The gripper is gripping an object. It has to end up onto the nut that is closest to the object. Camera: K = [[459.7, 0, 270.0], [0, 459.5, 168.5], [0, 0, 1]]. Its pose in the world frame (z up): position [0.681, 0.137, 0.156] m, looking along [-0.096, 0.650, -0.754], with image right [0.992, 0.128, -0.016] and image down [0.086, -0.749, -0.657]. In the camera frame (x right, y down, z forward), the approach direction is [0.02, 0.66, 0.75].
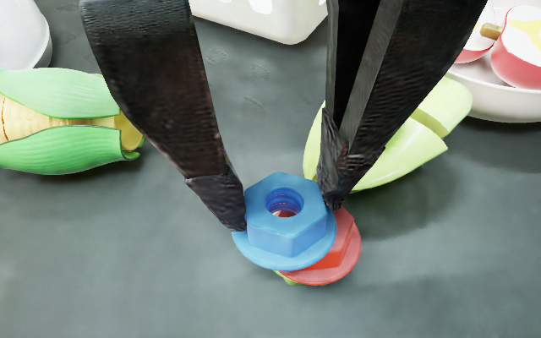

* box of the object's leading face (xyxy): [231, 188, 336, 272]
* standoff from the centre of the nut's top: 1.4 mm
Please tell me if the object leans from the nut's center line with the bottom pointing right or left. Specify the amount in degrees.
left, 0.1°
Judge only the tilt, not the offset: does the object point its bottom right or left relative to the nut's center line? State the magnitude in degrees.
left, 0.1°
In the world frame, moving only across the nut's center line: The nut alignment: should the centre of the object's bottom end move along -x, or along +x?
+x
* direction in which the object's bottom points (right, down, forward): [0.01, 0.70, 0.71]
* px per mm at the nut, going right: 3.0
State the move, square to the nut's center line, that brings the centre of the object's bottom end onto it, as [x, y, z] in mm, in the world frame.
[9.9, 4.6, 0.0]
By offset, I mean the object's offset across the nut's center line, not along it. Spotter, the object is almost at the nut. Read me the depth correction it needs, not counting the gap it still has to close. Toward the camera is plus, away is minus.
-4.2 mm
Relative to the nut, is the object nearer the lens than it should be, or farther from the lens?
Nearer
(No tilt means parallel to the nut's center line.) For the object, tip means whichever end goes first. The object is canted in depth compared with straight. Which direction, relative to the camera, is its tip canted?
Toward the camera
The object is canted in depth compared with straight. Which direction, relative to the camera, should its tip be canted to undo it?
Away from the camera
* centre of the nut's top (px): (314, 221)
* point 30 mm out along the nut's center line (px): (320, 161)
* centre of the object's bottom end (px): (283, 227)
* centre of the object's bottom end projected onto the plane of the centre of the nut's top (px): (283, 229)
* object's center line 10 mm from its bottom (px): (284, 208)
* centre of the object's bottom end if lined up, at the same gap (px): (314, 218)
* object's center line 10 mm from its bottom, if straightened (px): (284, 209)
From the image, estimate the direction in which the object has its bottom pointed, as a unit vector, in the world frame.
[0.00, -0.06, -1.00]
